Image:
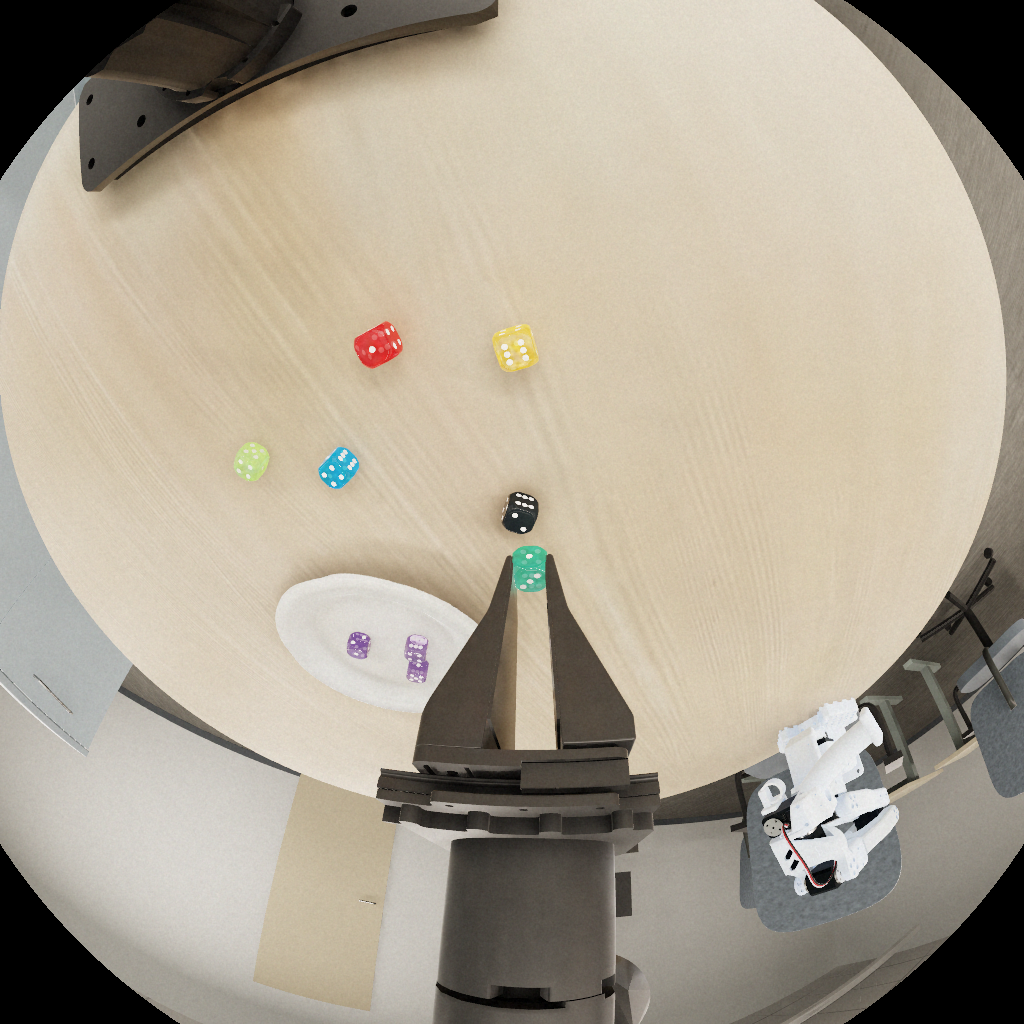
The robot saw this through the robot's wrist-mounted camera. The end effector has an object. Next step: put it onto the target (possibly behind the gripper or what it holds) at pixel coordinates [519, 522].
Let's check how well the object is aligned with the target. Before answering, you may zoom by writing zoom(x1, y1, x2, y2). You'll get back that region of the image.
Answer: zoom(470, 480, 610, 620)
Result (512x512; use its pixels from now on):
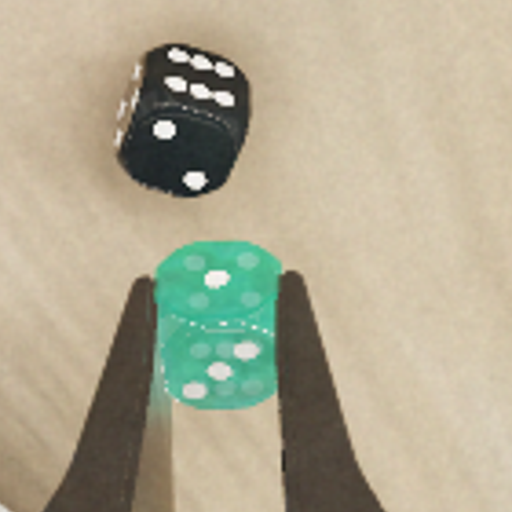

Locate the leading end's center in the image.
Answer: (222, 281)

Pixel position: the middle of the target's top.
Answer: (180, 155)

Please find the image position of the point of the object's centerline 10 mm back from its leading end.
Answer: (220, 344)

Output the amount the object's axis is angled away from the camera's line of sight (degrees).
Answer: 43 degrees

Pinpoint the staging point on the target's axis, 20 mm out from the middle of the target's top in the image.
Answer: (174, 267)

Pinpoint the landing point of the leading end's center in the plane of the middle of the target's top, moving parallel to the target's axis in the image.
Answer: (223, 185)

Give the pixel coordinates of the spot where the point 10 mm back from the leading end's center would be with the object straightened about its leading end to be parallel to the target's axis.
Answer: (221, 343)

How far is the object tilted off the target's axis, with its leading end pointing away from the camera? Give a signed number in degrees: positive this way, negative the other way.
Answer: -1

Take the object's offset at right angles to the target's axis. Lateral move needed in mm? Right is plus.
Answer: -5.4 mm

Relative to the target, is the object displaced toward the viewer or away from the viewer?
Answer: Away from the viewer
